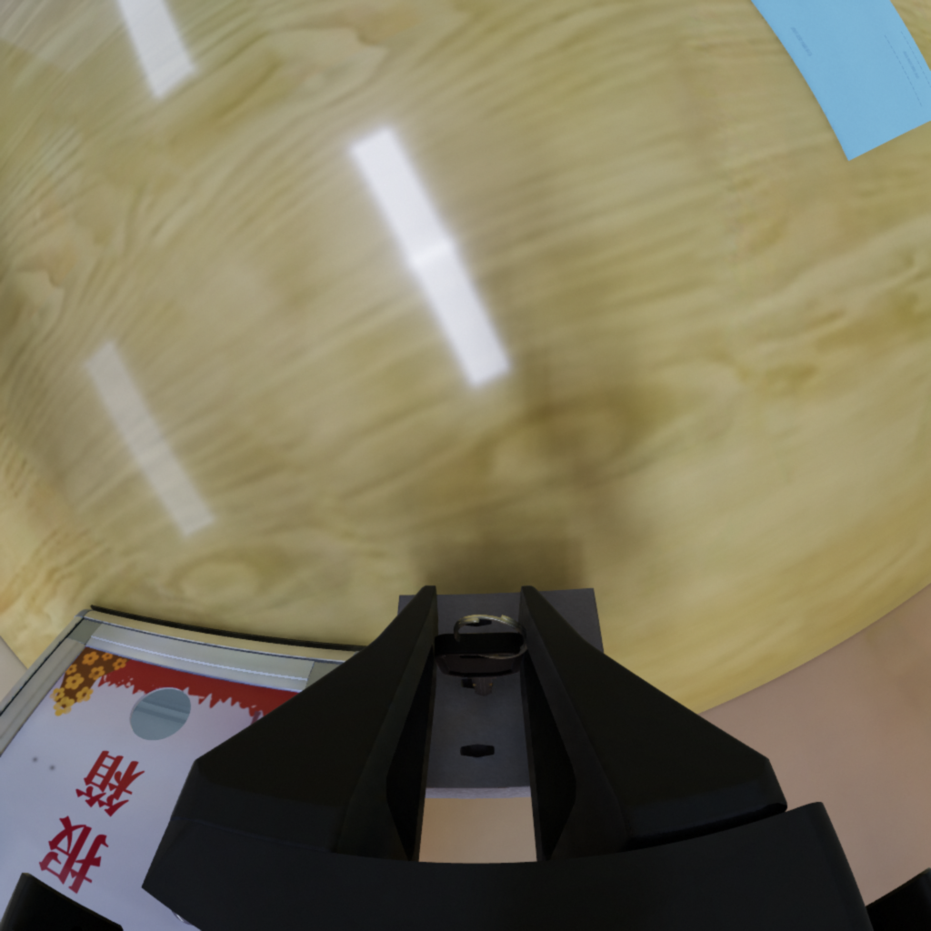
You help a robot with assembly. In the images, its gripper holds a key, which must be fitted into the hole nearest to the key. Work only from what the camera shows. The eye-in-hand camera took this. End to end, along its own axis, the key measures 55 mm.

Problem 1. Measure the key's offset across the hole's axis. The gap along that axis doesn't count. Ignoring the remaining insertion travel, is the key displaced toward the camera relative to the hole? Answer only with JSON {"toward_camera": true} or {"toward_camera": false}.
{"toward_camera": true}

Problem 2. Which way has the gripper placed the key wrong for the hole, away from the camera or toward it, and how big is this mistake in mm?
Toward the camera, 4.7 mm.

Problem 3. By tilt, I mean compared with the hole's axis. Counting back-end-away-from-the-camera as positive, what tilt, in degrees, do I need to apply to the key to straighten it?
2.0 degrees

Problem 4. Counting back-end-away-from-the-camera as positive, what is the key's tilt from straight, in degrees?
-2.0 degrees

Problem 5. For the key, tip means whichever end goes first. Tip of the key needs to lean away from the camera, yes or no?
No

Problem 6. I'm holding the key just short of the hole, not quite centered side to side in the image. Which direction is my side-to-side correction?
Leftward.

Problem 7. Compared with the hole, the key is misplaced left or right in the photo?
Right
